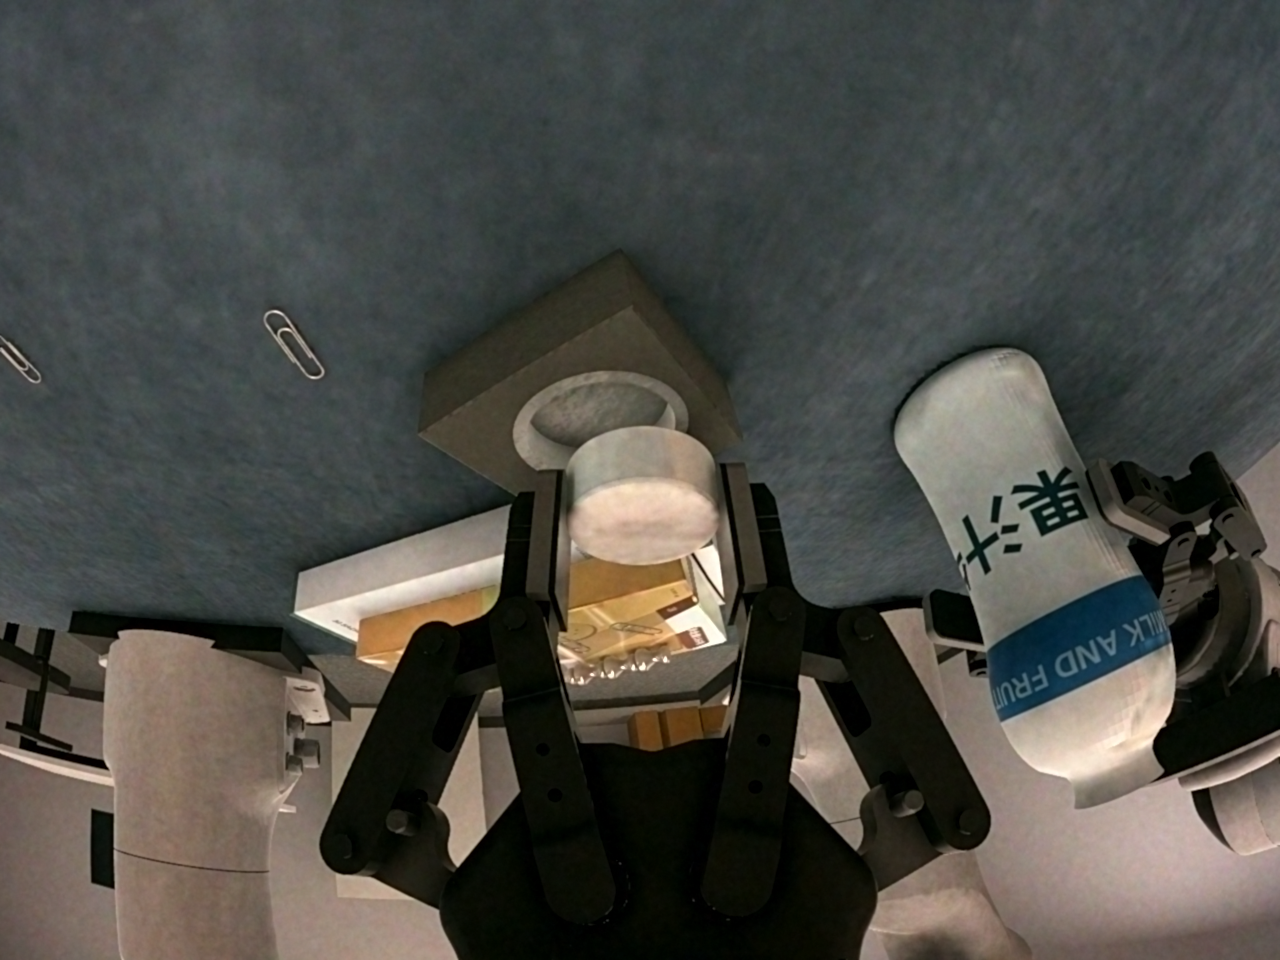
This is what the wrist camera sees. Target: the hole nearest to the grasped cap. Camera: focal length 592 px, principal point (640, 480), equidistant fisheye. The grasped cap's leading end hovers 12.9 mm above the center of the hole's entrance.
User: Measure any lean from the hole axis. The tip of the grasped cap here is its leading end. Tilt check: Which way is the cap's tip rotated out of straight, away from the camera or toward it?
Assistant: The tip is rotated 4° away from the camera.
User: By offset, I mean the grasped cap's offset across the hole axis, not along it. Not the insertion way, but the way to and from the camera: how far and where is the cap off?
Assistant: 4.9 mm too far from the camera
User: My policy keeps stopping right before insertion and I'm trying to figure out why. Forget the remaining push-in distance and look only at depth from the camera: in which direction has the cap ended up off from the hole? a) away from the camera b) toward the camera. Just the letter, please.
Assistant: a
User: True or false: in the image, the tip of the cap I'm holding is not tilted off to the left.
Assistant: True
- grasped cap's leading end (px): (640, 475)
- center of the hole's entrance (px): (601, 432)
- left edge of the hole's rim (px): (528, 444)
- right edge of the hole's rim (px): (675, 421)
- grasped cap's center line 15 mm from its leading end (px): (643, 521)
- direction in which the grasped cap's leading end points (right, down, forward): [-0.04, -0.79, 0.61]
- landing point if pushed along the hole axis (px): (634, 438)
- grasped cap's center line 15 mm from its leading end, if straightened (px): (649, 523)
